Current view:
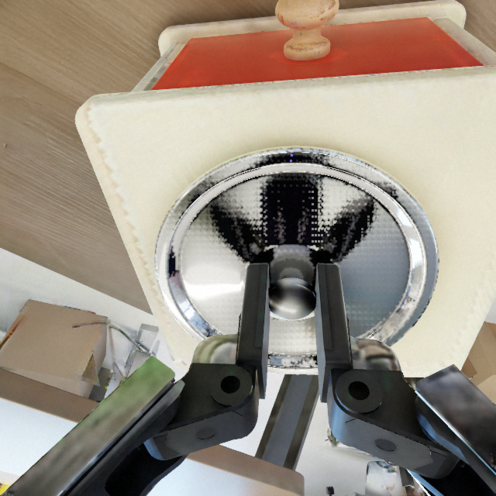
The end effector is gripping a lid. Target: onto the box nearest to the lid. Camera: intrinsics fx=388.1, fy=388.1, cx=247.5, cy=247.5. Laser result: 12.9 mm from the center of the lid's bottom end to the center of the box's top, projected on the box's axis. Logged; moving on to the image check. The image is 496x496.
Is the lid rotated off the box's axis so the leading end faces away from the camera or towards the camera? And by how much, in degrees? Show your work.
If it were straight, the lid would be seen about 46° from end-on
It's seen about 38° from end-on
Its rear end leans 46 - 38 = 8° towards the camera, so its leading end points away from the camera
Answer: away, 8 deg
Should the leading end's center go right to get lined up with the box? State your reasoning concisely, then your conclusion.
Leading end at x=291, y=277, box at x=310, y=276
Gap along the axis ≈ 12.9 mm
Pushed straight on, it lands at x=291, y=253
Its miss has a component of 18.6 px left
Scale that way ≈ 2.54 px/mm
Offset = 18.6 / 2.54 = 7.3 mm
Answer: yes
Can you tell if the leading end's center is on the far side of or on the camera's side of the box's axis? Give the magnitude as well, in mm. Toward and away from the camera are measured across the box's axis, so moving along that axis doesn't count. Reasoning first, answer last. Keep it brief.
Leading end at x=291, y=277, box at x=310, y=276
Gap along the axis ≈ 12.9 mm
Pushed straight on, it lands at x=291, y=253
Its miss has a component of 23.2 px towards the camera
Scale that way ≈ 1.81 px/mm
Offset = 23.2 / 1.81 = 12.8 mm
Answer: camera's side, 12.8 mm
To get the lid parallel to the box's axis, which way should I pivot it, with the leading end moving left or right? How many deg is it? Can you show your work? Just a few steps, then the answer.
Leading end at x=291, y=277
10 mm back along its center line: x=291, y=295
If it were straight, that would be at x=291, y=298
The difference has a component of 0.3 px right
At about 2.93 px/mm, that's 0.3 / 2.93 = 0.1 mm
Its rear end leans asin(0.1 / 10) = 1° that way, so its leading end points left
Answer: right, 1 deg
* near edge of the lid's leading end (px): x=286, y=165
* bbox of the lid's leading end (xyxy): [174, 165, 416, 357]
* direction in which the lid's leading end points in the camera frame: [0.09, -0.55, 0.83]
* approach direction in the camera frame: [0.09, -0.66, 0.74]
